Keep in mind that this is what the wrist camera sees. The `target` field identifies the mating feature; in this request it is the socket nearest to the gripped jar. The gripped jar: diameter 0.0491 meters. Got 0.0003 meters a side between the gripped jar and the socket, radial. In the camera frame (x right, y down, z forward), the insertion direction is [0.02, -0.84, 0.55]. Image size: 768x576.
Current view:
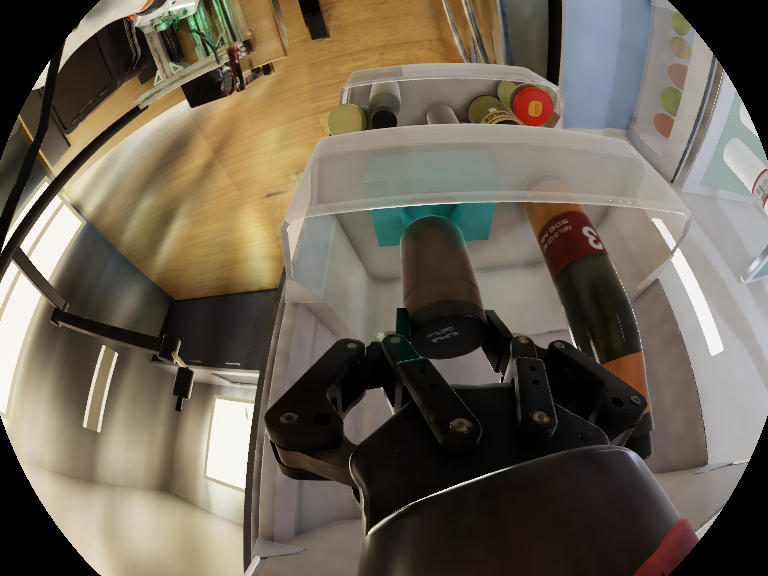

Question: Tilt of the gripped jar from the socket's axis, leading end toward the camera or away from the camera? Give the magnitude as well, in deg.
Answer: 9 degrees away
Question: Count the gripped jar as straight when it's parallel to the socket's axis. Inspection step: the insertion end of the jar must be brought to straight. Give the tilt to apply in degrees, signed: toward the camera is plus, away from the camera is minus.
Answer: 9°
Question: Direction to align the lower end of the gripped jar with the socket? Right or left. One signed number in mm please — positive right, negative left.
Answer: 3.4
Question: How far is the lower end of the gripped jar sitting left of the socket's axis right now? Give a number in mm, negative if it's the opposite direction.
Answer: 3.4
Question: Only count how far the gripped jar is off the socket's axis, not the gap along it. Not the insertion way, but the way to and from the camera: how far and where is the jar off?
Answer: 6.5 mm too far from the camera
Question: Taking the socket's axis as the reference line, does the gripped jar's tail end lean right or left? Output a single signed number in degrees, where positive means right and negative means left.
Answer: 2
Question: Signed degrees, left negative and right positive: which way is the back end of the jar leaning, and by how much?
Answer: +2°
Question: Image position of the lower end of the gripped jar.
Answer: [430, 239]
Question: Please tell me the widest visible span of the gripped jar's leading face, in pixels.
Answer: 58
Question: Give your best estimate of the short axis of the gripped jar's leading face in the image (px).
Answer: 46
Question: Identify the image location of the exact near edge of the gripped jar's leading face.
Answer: [427, 214]
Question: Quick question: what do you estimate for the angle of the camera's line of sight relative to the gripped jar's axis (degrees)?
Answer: 38
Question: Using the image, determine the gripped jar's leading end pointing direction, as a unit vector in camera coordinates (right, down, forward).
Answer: [0.01, -0.74, 0.68]
